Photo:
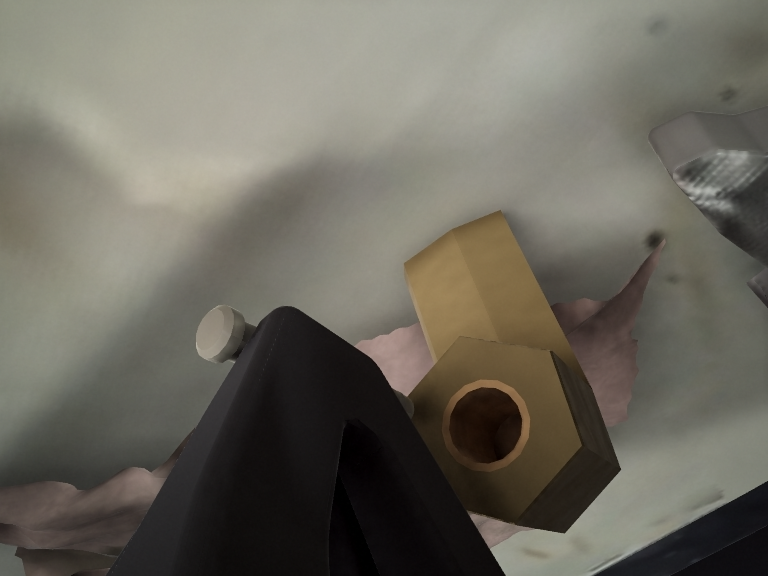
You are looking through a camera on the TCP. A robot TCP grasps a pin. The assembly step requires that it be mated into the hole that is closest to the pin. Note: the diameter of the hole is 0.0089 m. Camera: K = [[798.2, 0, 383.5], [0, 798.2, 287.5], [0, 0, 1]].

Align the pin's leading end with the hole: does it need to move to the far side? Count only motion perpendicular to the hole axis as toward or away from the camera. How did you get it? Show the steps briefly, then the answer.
Leading end at (402, 411), hole at (484, 424)
Gap along the axis ≈ 2.9 mm
Pushed straight in, it lands at (412, 415)
Its miss has a component of 70.3 px to the far side
Scale that way ≈ 7.7 px/mm
Offset = 70.3 / 7.7 = 9.1 mm
=> No
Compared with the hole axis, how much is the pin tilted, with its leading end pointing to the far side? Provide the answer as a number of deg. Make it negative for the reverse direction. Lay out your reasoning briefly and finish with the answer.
Leading end at (402, 411)
20 mm back along its center line: (281, 360)
If it were straight, that would be at (321, 377)
The difference has a component of 48.4 px to the far side
At about 8.21 px/mm, that's 48.4 / 8.21 = 5.9 mm
Its back end leans asin(5.9 / 20) = 17° that way, so its leading end points to the near side
=> -17
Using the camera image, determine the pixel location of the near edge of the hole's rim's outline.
(519, 440)
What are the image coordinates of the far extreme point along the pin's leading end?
(391, 406)
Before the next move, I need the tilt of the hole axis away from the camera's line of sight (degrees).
20°
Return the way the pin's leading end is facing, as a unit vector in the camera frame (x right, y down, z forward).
[0.64, 0.37, 0.67]
